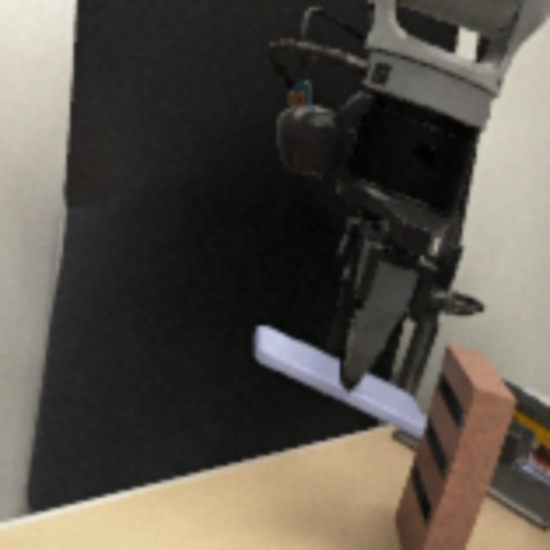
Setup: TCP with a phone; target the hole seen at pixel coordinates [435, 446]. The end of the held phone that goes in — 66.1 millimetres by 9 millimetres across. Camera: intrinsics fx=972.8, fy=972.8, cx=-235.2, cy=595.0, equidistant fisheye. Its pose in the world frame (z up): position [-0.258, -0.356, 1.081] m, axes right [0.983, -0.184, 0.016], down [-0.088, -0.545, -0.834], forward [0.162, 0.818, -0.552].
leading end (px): (418, 417)
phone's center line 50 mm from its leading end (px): (349, 383)
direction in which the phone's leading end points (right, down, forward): [0.88, 0.40, -0.27]
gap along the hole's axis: 14.9 mm
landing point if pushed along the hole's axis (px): (439, 424)
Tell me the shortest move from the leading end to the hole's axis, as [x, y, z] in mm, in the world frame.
[-3.7, -4.9, -12.7]
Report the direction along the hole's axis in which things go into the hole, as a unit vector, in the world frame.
[0.80, -0.61, 0.00]
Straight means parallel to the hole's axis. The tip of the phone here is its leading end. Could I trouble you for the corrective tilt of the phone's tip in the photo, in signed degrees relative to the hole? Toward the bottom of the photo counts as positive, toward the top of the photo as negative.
-9°
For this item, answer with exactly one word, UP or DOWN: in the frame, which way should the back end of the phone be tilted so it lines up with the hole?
DOWN
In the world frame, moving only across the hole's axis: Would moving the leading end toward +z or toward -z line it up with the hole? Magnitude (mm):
Unclear from this view: probably between 20.0 mm -z and 10.0 mm -z. I'd look again from closer, or from another side.
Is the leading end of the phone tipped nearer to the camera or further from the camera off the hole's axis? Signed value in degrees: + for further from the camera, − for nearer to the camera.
+3
